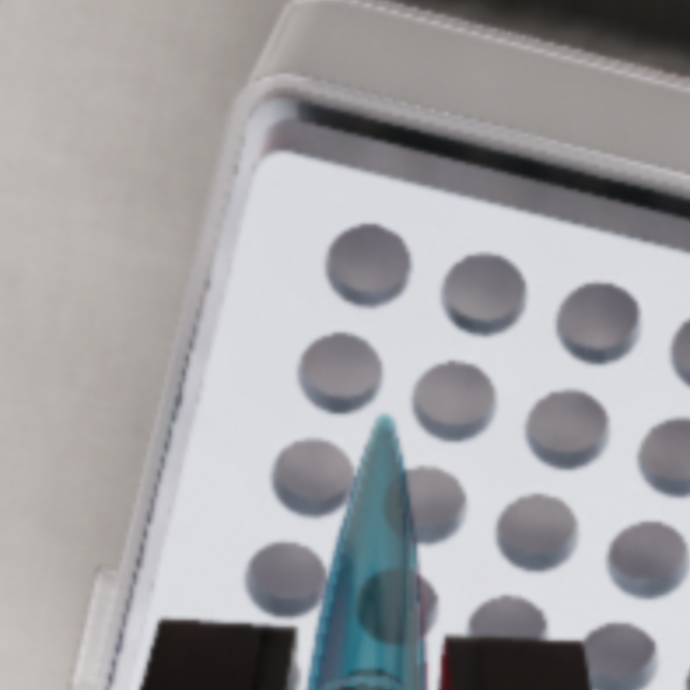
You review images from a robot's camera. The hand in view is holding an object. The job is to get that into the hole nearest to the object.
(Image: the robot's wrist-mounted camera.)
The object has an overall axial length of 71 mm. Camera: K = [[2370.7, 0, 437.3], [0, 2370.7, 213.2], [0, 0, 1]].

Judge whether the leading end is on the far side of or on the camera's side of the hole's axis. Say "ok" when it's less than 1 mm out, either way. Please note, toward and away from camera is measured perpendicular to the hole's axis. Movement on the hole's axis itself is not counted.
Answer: Far side

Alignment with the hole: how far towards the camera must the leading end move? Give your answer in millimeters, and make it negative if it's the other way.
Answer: +1

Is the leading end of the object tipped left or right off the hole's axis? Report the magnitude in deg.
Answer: Left, 1°

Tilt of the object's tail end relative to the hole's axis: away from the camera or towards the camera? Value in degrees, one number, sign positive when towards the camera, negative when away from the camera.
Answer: +2

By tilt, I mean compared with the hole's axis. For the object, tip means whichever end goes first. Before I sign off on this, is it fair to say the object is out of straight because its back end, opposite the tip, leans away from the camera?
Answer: No
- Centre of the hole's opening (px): [369, 265]
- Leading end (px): [384, 423]
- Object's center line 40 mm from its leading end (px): [370, 650]
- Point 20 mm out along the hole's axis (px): [357, 342]
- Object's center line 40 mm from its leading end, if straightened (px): [358, 675]
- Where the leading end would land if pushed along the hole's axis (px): [399, 284]
